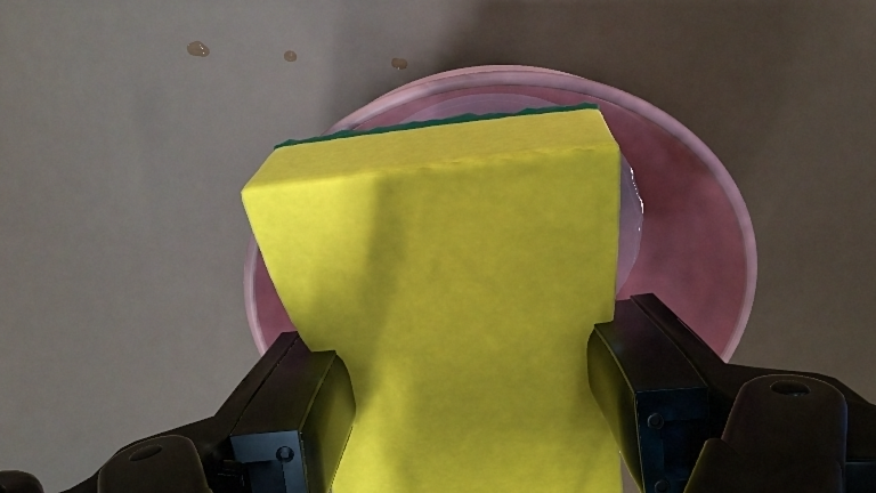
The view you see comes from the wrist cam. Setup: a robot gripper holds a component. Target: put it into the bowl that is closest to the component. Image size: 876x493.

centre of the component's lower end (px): (460, 314)
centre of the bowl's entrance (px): (496, 318)
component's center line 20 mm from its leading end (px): (460, 364)
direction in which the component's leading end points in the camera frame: [0.03, -0.45, 0.89]
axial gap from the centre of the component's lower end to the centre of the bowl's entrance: 11 mm
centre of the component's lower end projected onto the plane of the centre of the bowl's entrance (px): (460, 288)
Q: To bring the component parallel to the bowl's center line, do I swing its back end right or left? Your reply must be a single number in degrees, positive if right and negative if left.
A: 0.2
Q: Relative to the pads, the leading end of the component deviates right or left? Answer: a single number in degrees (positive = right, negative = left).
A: 1.4
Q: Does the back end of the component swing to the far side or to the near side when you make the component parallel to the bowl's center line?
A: far side
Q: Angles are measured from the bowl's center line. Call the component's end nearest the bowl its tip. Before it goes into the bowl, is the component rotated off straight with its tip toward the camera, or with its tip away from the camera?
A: It's rotated with its tip away from the camera.
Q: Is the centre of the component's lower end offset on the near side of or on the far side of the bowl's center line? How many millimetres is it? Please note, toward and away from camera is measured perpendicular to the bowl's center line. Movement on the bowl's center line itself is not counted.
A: 11 mm to the near side
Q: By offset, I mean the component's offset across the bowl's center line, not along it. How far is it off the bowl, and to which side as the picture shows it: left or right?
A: 9 mm to the left
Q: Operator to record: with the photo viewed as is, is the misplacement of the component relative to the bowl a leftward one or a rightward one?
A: Leftward
